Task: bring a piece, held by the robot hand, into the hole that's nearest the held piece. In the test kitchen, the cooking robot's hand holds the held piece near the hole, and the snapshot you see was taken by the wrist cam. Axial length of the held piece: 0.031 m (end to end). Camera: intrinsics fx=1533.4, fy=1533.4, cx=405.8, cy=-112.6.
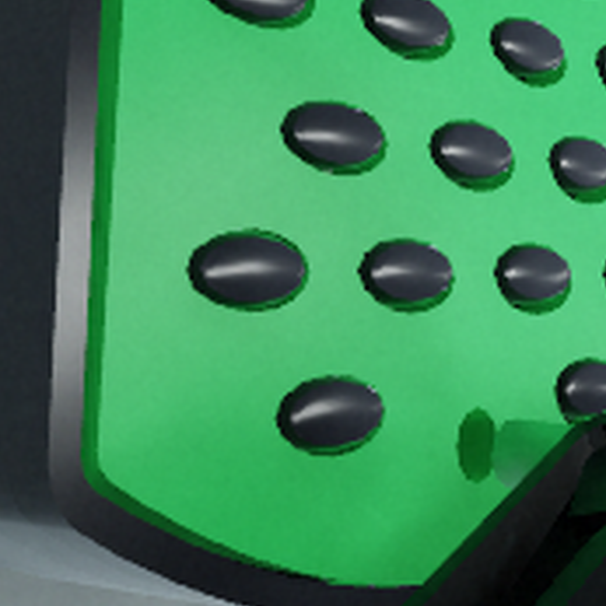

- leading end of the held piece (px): x=512, y=452
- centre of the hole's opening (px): x=477, y=445
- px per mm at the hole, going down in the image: 17.4
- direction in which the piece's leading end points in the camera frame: [-0.73, 0.13, 0.67]
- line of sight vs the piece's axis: 51 degrees
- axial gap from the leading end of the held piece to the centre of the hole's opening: 0.0040 m
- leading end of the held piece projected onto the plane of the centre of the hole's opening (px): x=456, y=448
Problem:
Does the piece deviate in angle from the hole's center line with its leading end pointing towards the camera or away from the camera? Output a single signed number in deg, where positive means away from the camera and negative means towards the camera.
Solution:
5
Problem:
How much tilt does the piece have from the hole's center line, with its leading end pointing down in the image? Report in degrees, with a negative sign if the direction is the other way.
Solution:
-3
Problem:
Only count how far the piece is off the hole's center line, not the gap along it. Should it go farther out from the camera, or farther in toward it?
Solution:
Farther out from the camera, 2.1 mm.
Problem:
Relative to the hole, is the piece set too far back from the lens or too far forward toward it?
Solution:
Too far forward toward the lens, 2.1 mm.
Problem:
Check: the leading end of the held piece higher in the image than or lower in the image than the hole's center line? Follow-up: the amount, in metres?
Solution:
0.0003 m lower
